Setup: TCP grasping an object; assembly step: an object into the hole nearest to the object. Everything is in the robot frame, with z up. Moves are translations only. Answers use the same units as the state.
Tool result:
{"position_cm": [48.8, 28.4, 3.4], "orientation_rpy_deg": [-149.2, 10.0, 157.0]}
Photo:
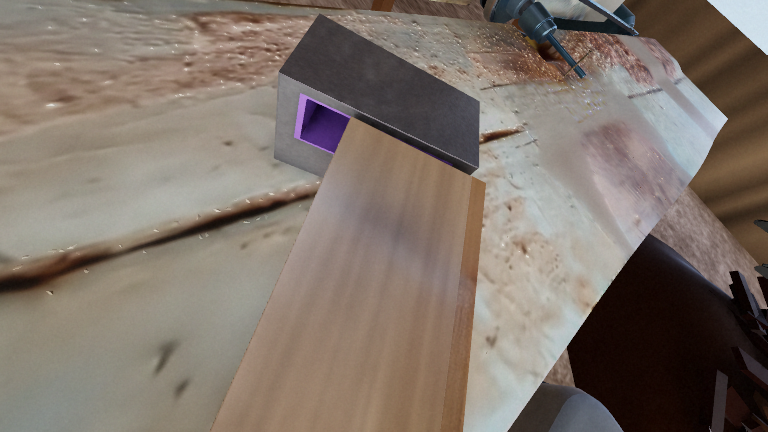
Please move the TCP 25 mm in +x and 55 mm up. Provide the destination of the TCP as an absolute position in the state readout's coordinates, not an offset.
[51.3, 28.4, 8.9]
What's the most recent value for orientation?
[-149.2, 10.0, 157.0]
